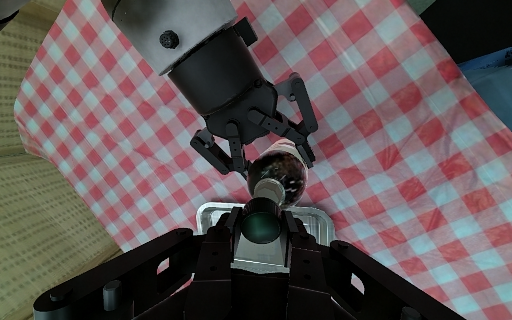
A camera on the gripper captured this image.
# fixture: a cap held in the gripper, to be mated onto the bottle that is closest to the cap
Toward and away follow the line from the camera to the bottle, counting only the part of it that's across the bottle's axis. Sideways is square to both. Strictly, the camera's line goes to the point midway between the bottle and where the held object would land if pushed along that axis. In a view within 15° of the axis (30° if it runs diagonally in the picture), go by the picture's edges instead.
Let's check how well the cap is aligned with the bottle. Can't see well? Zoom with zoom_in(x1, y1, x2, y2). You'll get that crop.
zoom_in(220, 160, 320, 260)
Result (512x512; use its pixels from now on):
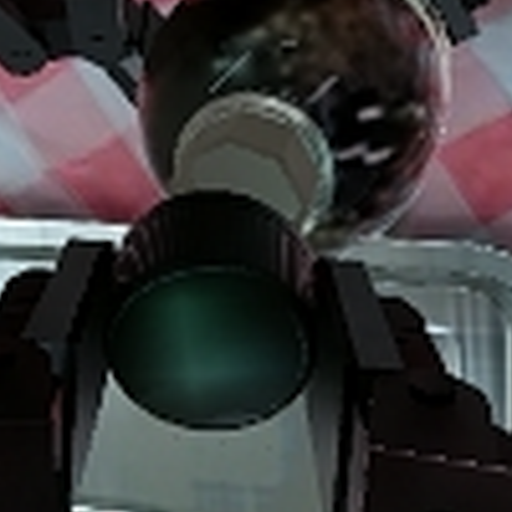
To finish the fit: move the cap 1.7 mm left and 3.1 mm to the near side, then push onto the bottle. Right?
Not yet. Tilt the cap's back end 14° left and 4° to the near side, pivoting on its leading end. Then make that move, and push it straight on.
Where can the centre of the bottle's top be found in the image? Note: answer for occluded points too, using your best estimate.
[235, 206]
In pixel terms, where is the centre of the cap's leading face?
[213, 274]
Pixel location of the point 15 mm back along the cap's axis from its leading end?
[210, 341]
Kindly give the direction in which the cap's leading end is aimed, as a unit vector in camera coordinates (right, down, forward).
[0.06, -0.37, 0.93]
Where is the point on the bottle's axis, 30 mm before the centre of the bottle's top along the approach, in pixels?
[190, 295]
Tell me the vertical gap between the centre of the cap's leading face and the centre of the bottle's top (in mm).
16.8 mm
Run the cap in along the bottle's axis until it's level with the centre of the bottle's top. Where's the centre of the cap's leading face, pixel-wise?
[237, 226]
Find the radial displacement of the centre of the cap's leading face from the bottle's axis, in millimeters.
3.5 mm
